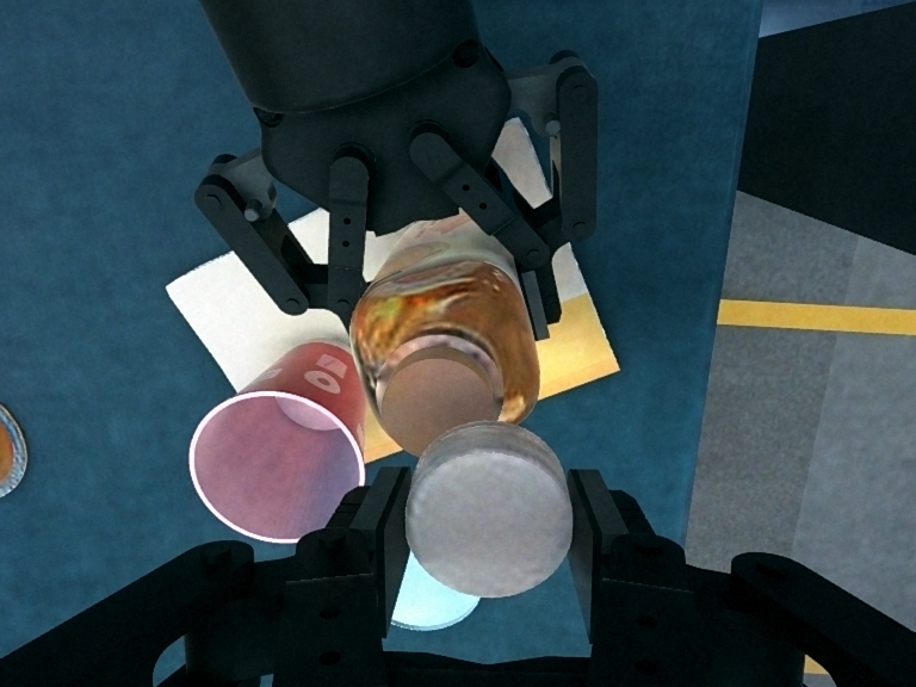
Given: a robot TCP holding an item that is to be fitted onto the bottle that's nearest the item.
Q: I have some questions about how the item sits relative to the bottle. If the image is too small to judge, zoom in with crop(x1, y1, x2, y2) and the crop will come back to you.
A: crop(250, 267, 670, 687)
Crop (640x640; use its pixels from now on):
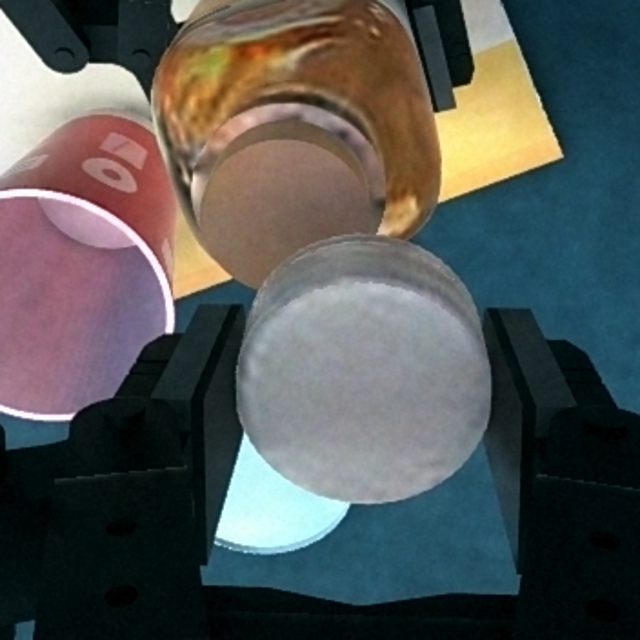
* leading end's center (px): (363, 340)
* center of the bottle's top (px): (285, 220)
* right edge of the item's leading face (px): (480, 352)
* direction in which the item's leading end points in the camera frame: [0.05, -0.29, 0.96]
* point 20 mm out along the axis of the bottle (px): (275, 275)
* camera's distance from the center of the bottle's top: 18.1 cm
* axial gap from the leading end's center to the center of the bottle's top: 24 mm
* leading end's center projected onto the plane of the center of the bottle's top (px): (364, 266)

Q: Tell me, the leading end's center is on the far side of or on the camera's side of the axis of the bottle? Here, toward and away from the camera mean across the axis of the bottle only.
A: far side

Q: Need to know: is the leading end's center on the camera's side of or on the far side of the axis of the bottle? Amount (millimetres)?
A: far side, 8 mm

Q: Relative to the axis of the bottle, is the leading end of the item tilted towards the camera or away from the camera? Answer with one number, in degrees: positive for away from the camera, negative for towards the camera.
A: +4

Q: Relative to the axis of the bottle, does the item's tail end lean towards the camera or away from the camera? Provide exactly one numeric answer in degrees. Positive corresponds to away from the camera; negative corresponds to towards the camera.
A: -4
